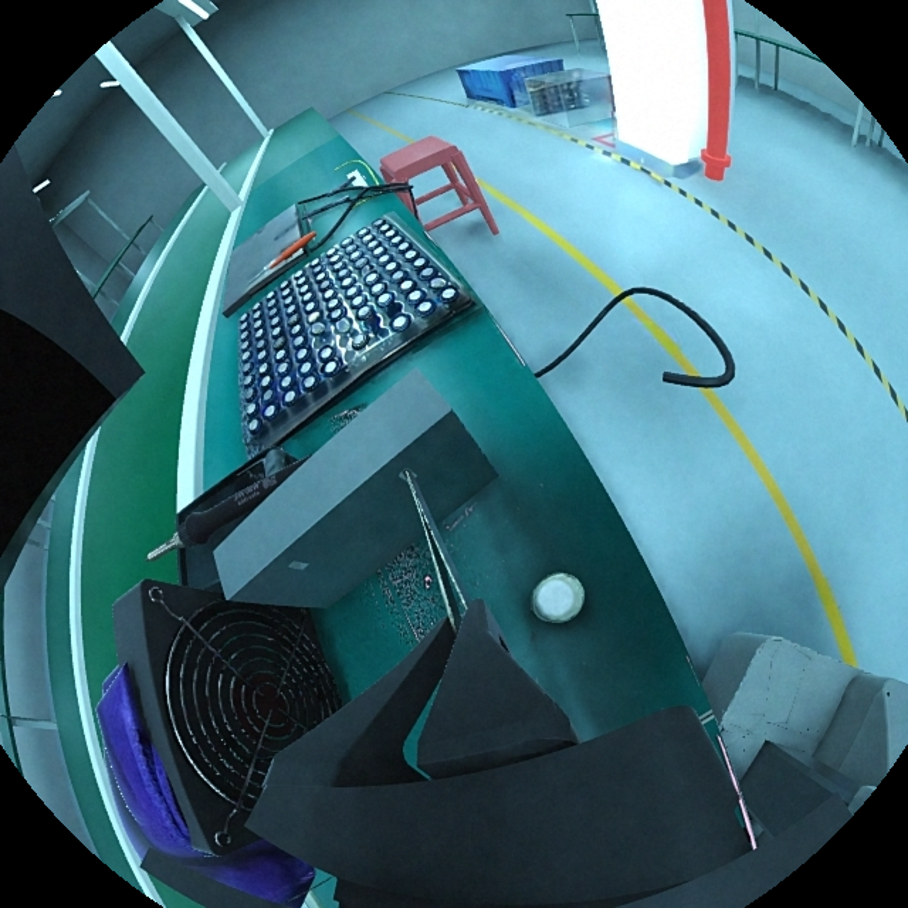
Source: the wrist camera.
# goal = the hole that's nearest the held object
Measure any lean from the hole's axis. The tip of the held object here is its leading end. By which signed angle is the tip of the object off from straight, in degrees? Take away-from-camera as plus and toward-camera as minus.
-2°

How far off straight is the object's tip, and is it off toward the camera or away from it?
2°, toward the camera

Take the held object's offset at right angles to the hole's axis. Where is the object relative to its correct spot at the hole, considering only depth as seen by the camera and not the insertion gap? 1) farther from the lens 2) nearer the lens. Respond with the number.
2

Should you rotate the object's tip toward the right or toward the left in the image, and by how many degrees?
Toward the left, 12°
